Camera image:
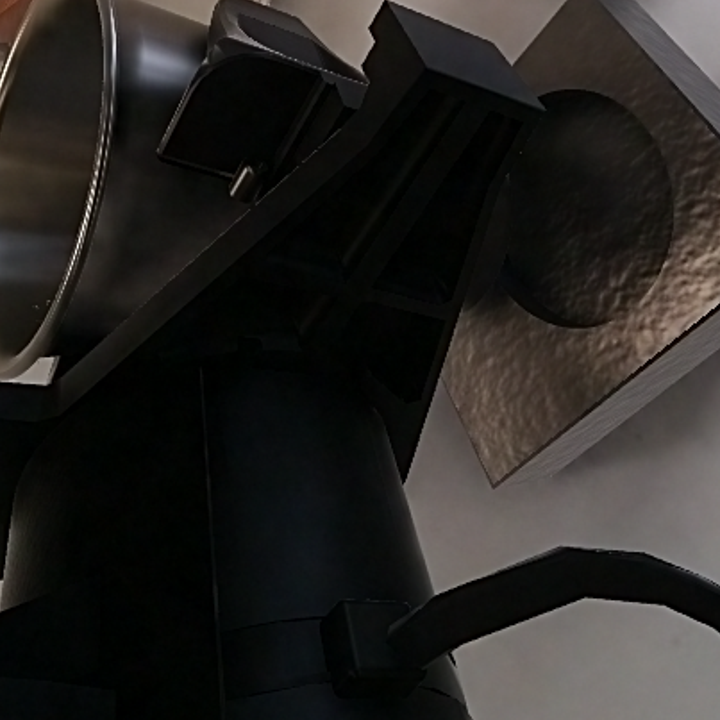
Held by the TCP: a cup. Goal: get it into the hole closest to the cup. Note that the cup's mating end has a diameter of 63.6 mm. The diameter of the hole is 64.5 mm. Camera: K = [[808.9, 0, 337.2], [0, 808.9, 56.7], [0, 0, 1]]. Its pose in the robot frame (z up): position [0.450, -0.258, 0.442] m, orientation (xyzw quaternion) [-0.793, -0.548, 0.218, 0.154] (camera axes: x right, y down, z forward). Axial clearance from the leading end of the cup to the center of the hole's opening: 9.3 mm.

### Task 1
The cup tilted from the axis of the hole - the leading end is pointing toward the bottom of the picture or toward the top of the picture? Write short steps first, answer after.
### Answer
Leading end at (438, 215)
50 mm back along its center line: (304, 196)
If it were straight, that would be at (305, 207)
The difference has a component of 10.2 px toward the top of the picture
At about 3.77 px/mm, that's 10.2 / 3.77 = 2.7 mm
Its tail end leans asin(2.7 / 50) = 3° that way, so its leading end points toward the bottom of the picture
=> Down
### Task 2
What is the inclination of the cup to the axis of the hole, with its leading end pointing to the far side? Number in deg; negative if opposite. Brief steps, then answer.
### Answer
Leading end at (438, 215)
50 mm back along its center line: (304, 196)
If it were straight, that would be at (305, 207)
The difference has a component of 2.2 px to the far side
At about 2.15 px/mm, that's 2.2 / 2.15 = 1.0 mm
Its tail end leans asin(1.0 / 50) = 1° that way, so its leading end points to the near side
=> -1
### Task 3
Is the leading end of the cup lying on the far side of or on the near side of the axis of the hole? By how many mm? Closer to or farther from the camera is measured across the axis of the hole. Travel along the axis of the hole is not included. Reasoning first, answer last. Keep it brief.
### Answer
Leading end at (438, 215), hole at (564, 205)
Gap along the axis ≈ 9.3 mm
Pushed straight in, it lands at (459, 216)
Its miss has a component of 104.1 px to the far side
Scale that way ≈ 2.65 px/mm
Offset = 104.1 / 2.65 = 39.3 mm
=> Far side, 39.3 mm
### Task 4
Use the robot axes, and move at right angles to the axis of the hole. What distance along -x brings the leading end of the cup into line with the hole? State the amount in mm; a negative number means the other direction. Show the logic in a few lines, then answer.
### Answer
Move toward the bottom of the picture ≈ -5.3 mm, along [0.86, -0.41, -0.31]
Move to the far side ≈ -39.3 mm, along [-0.51, -0.60, -0.61]
x: -5.3 × 0.86 + -39.3 × -0.51 = 15.5 mm
=> -15.5
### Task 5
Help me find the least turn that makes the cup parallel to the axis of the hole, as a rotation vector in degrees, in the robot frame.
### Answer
[1, 2, 2]
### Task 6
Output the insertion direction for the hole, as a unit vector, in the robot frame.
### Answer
[0.06, 0.69, -0.72]
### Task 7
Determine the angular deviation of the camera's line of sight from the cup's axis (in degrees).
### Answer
46°
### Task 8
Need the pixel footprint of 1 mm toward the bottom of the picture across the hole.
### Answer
3.7
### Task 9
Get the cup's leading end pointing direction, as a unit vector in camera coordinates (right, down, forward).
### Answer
[0.80, 0.21, 0.57]
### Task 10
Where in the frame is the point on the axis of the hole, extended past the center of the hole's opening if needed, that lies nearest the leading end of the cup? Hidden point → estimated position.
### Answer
(542, 203)
